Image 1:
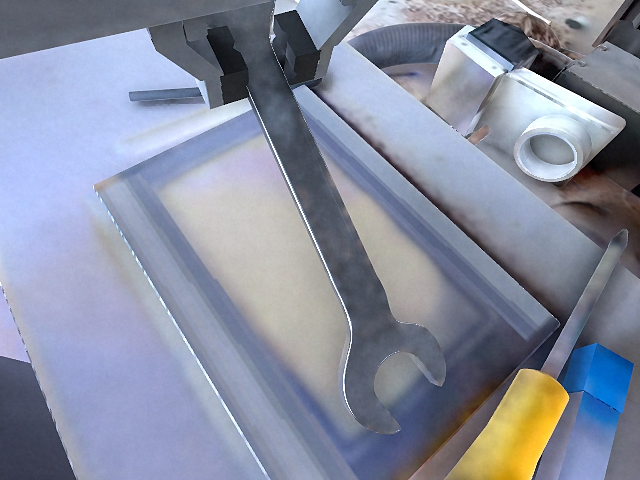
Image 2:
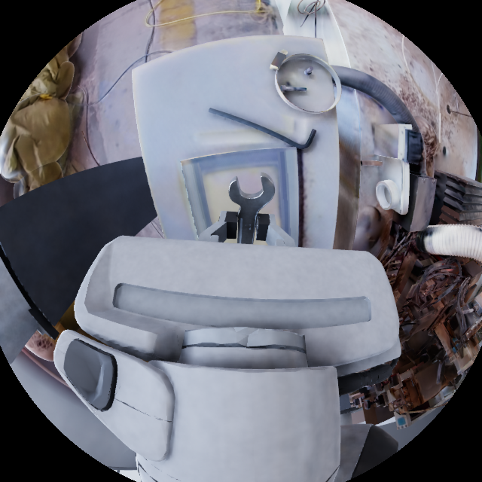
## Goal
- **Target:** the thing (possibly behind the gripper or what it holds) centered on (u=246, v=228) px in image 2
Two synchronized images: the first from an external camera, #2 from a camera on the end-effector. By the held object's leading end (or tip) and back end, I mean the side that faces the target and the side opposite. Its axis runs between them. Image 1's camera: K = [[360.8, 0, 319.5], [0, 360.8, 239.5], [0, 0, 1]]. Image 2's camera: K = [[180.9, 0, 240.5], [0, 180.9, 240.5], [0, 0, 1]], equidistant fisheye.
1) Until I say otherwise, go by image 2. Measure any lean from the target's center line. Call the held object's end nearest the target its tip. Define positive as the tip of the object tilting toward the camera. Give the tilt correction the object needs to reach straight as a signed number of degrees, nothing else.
-21

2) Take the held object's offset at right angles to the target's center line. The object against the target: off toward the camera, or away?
toward the camera

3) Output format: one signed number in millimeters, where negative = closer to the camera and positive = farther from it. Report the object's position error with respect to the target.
-1.4

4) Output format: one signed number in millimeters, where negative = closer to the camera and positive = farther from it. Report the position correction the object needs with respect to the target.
1.4

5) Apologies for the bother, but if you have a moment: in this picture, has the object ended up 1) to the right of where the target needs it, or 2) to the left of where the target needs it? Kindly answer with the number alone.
2

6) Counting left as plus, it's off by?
1.6 mm

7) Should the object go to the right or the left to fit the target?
It should go to the right.
